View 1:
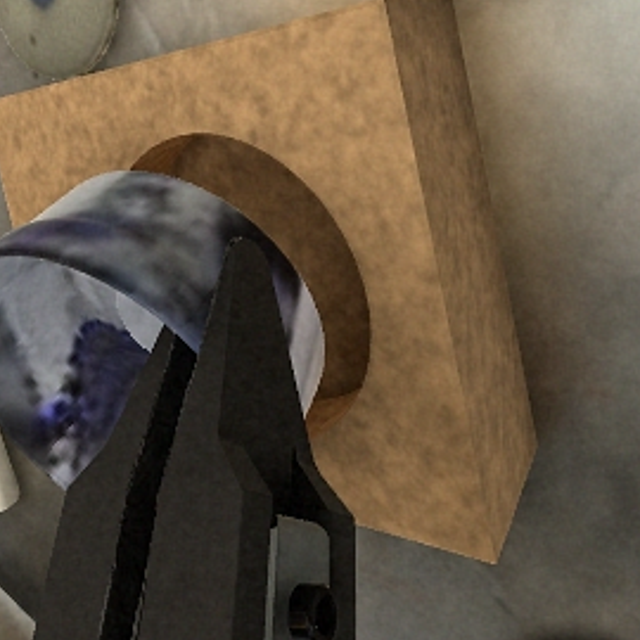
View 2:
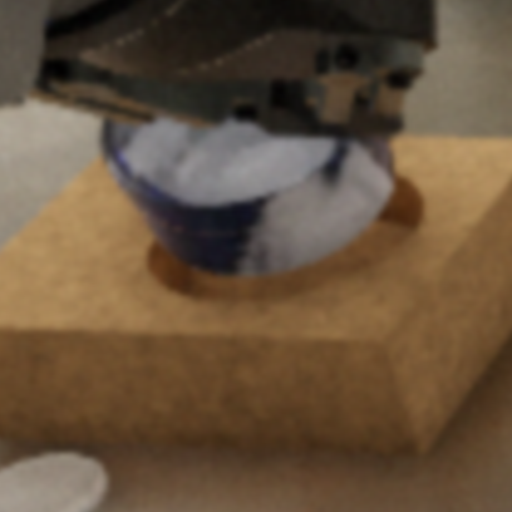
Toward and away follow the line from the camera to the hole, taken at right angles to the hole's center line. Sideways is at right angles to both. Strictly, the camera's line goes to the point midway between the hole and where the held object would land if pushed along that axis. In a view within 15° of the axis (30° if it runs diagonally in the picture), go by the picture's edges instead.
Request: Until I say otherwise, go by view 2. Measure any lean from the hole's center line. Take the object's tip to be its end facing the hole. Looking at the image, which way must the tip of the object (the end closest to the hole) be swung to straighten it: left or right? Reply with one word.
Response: left
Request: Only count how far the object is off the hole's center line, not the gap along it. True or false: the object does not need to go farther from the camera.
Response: True
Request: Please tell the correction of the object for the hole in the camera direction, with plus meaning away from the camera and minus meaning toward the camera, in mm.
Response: -3.0 mm
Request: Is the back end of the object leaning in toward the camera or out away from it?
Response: toward
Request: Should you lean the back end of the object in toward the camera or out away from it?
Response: away
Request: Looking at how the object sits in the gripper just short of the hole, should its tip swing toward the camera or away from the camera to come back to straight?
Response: Its tip should swing 16° toward the camera.
